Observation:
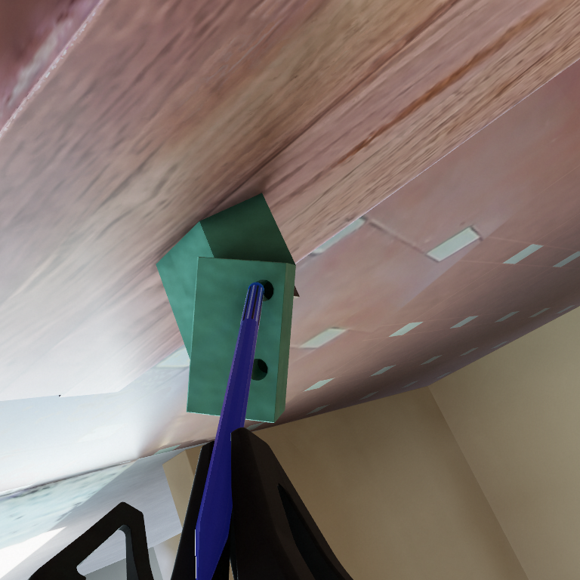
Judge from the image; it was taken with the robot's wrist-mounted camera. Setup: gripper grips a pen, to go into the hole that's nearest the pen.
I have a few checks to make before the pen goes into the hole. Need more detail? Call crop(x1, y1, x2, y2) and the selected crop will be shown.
crop(210, 250, 310, 350)
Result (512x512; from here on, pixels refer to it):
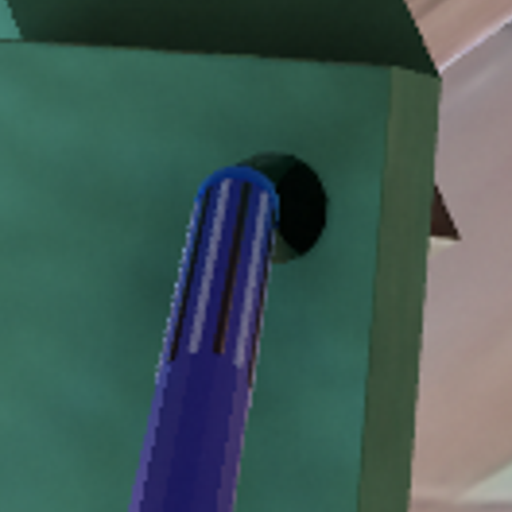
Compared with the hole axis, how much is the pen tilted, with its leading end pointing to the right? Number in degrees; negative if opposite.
-9
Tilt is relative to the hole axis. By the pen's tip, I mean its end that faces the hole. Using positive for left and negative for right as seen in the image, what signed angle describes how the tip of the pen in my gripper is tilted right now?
9°
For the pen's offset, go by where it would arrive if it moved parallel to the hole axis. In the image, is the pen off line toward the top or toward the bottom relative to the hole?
Toward the top
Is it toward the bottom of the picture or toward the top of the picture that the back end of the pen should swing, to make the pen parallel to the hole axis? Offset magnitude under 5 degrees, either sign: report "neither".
up
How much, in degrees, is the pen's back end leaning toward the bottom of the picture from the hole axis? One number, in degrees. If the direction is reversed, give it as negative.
22
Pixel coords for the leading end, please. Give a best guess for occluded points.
[238, 197]
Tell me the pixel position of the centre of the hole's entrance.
[272, 208]
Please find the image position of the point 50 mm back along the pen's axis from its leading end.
[186, 482]
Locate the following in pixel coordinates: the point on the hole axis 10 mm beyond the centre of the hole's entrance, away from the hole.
[244, 208]
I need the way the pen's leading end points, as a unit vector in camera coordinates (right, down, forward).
[0.01, -0.37, 0.93]
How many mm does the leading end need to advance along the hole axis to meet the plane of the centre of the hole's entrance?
Hard to tell from nearly end-on: about 0 to 14 mm. A look from the side would help.
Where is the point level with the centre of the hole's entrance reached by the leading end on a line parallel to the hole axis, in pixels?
[248, 197]
